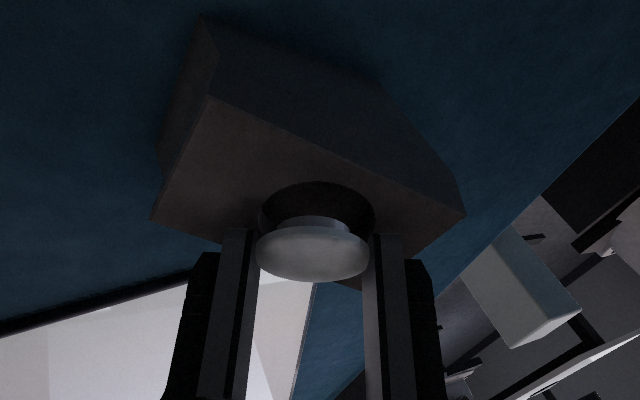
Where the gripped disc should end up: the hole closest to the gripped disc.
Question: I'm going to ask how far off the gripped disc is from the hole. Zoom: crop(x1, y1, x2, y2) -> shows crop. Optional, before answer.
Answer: crop(190, 150, 430, 390)
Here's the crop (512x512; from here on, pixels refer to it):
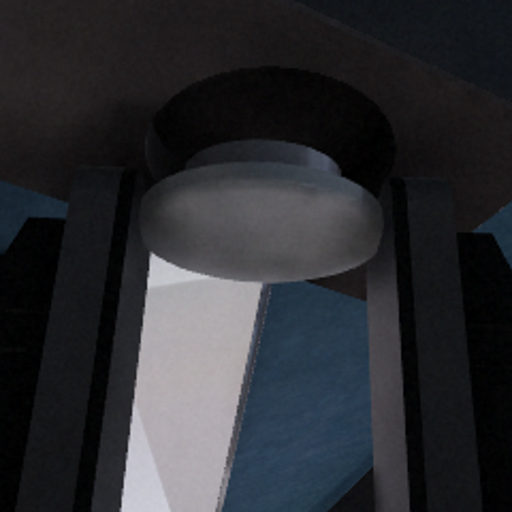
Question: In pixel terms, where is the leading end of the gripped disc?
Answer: [262, 176]
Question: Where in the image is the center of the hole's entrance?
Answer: [270, 156]
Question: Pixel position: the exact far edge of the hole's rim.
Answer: [269, 229]
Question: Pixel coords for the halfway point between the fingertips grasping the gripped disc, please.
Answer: [260, 256]
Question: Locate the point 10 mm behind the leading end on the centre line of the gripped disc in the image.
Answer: [259, 254]
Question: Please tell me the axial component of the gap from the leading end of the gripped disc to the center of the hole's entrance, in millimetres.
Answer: 3
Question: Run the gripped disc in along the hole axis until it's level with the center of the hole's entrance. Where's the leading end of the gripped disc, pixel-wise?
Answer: [263, 158]
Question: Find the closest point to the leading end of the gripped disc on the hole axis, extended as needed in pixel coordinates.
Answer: [270, 174]
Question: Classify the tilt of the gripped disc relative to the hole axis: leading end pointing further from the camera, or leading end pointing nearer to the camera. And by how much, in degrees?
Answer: 13 degrees nearer
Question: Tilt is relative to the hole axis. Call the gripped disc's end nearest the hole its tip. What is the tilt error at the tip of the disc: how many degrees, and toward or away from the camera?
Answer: 13° toward the camera
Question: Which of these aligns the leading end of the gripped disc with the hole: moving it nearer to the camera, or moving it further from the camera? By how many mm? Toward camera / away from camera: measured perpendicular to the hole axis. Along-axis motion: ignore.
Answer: 0 mm
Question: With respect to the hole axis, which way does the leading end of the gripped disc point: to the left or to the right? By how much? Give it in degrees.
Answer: 1 degree right
